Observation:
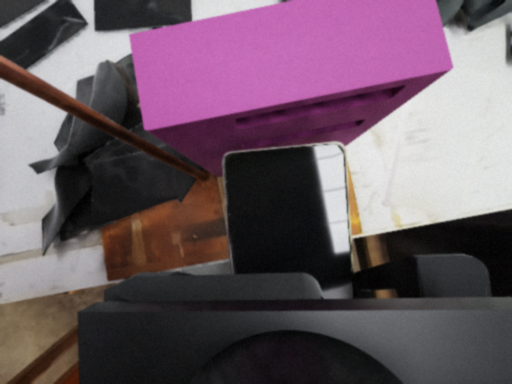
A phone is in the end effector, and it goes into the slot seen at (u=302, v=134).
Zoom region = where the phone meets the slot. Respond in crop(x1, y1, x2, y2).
crop(150, 50, 440, 340)
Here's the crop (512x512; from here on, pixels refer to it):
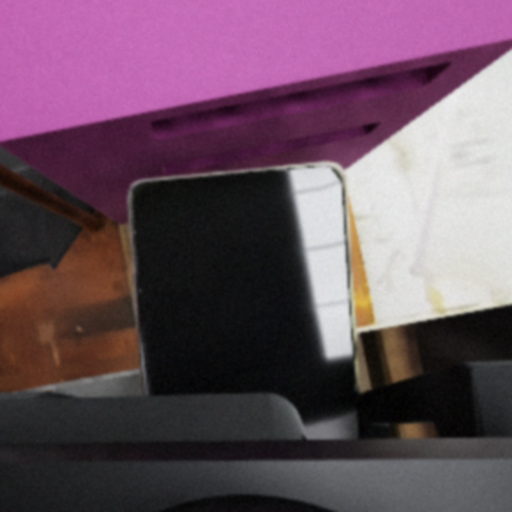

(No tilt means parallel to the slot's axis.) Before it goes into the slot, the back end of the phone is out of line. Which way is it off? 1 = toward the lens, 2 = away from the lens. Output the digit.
2

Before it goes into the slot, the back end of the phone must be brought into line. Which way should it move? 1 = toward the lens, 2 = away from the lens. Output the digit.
1

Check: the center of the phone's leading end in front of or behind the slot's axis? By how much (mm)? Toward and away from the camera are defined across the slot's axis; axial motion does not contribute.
Unclear from this view: probably between 8.0 mm in front and 2.0 mm behind. I'd look again from closer, or from another side.

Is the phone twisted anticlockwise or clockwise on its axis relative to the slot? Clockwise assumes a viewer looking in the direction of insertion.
anticlockwise

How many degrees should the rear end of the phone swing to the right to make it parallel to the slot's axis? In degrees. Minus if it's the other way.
7

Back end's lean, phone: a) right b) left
b

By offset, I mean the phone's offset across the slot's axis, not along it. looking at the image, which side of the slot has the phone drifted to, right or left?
left

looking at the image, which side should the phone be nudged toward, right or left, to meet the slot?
right

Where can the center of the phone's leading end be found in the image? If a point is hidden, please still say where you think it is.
(230, 171)

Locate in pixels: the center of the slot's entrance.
(268, 149)

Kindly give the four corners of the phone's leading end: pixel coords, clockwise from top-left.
(129, 178), (338, 157), (330, 163), (138, 183)

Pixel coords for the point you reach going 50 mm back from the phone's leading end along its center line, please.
(241, 311)

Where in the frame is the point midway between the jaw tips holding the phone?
(248, 421)

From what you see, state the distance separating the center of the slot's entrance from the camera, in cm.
15.0 cm

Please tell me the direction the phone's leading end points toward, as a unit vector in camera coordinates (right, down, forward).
[-0.08, -1.00, -0.03]

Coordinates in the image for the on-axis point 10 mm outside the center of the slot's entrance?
(274, 176)

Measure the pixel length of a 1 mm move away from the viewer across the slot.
0.8

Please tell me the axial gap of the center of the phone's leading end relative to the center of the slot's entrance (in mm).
5.5 mm

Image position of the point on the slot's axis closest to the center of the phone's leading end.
(271, 164)

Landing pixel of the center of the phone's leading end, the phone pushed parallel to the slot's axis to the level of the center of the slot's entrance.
(227, 156)

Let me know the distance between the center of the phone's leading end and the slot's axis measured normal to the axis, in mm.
15.1 mm
